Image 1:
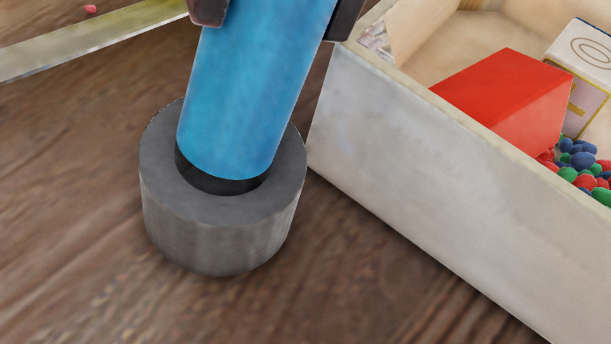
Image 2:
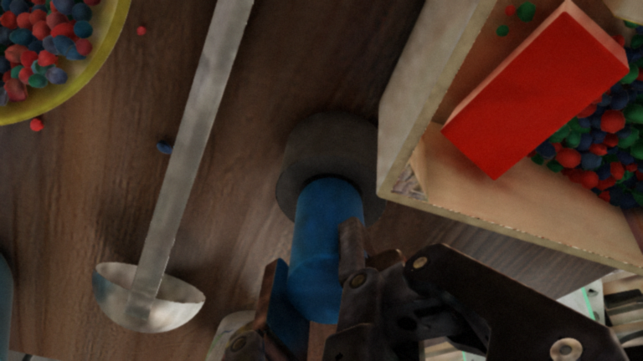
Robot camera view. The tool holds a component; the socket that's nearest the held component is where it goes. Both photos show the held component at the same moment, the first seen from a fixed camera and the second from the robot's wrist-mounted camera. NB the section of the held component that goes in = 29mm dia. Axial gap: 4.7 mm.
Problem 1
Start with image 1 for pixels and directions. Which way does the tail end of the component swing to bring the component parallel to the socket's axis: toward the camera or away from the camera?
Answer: Toward
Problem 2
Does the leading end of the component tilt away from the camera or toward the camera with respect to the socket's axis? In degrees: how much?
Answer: Toward, 12°
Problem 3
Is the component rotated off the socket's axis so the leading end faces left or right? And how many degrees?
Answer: Left, 9°
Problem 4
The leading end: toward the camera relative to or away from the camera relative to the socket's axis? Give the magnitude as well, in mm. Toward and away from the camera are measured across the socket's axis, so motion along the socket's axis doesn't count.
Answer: Toward, 0.3 mm
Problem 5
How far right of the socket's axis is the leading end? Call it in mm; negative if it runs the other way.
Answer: -0.1
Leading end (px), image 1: (225, 144)
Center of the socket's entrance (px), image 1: (224, 153)
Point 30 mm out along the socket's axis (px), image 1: (231, 86)
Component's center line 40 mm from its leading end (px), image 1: (263, 29)
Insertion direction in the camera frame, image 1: [-0.17, 0.55, 0.82]
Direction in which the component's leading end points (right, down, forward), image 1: [-0.32, 0.69, 0.65]
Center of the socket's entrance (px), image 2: (330, 198)
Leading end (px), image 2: (329, 206)
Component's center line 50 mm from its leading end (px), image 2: (329, 275)
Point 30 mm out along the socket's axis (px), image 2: (323, 248)
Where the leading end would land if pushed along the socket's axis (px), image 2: (330, 199)
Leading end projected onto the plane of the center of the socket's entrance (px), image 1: (224, 153)
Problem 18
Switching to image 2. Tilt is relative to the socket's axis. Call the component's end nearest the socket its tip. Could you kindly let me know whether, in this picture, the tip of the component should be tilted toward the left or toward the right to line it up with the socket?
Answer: The tip should be tilted toward the right.
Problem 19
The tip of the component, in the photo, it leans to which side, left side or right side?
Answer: left
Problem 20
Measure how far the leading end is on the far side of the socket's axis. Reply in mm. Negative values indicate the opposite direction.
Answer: 0.3
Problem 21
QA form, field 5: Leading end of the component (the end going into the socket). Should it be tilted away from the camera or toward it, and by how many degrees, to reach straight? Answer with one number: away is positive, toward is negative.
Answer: -15°
